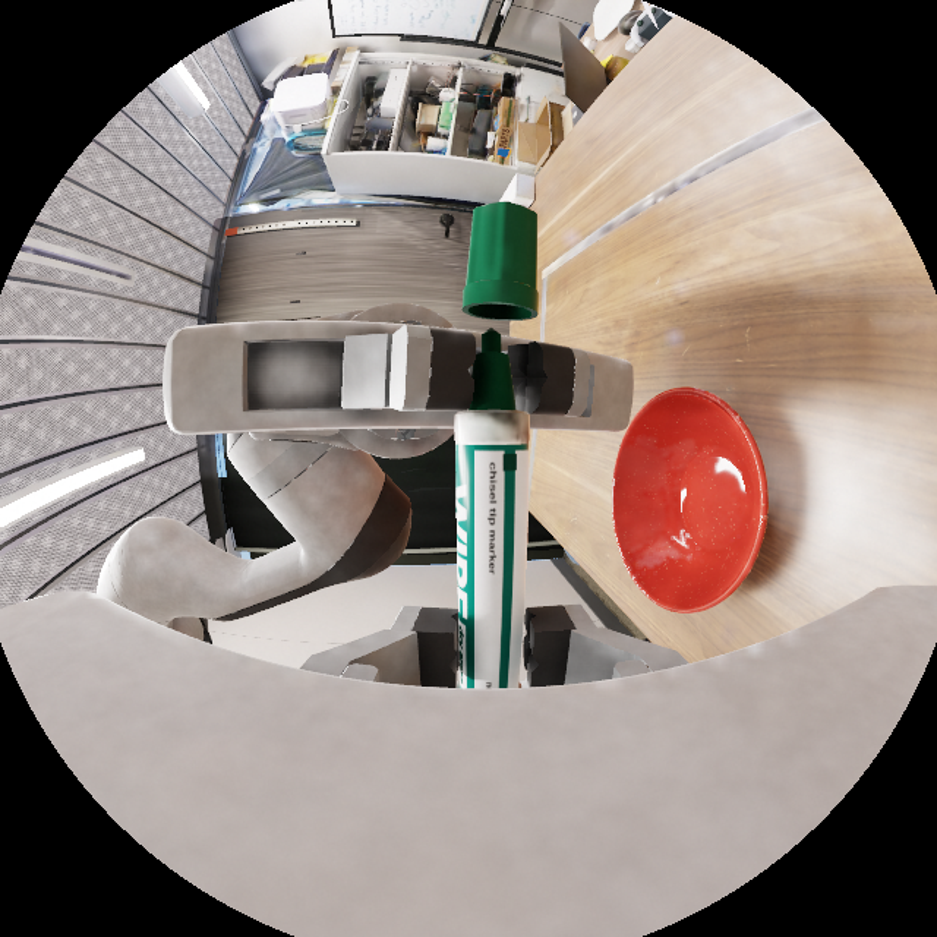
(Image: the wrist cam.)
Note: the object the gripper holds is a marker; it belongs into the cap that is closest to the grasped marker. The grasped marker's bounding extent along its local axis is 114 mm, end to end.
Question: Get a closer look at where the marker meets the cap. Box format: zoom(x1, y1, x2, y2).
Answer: zoom(380, 250, 600, 470)
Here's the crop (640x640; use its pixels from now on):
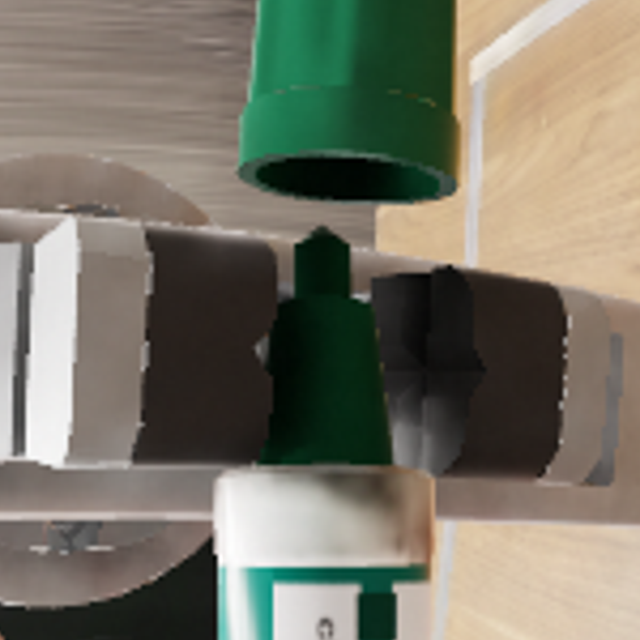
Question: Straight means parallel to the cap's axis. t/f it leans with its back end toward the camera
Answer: true
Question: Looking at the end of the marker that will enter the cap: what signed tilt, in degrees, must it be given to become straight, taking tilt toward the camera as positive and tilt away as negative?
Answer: 7°
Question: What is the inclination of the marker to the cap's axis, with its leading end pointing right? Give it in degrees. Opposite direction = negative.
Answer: -4
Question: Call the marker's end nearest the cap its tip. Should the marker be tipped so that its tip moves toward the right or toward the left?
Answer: Its tip should move toward the right.
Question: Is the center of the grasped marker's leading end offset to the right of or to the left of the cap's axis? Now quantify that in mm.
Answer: Left, 1.9 mm
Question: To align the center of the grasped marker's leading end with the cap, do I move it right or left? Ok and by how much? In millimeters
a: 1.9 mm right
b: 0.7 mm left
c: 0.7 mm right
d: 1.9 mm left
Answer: a
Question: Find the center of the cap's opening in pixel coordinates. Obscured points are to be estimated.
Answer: (347, 180)
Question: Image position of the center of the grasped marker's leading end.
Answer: (321, 224)
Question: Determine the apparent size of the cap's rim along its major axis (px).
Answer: 188 px
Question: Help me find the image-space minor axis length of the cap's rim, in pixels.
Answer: 45 px
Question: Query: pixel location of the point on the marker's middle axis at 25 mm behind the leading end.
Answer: (325, 537)
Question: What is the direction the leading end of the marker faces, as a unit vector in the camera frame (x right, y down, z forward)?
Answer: [-0.01, -1.00, -0.09]
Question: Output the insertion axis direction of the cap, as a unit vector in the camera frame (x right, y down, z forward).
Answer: [0.06, -0.98, -0.21]
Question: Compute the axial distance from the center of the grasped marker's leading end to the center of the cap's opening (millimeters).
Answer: 3.8 mm
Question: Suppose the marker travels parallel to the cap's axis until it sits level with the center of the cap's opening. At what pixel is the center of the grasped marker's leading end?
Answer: (324, 179)
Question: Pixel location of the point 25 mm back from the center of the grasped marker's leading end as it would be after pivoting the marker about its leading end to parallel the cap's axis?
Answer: (301, 534)
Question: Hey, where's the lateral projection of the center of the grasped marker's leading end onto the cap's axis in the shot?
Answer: (345, 225)
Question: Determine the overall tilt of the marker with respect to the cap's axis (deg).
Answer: 8 deg
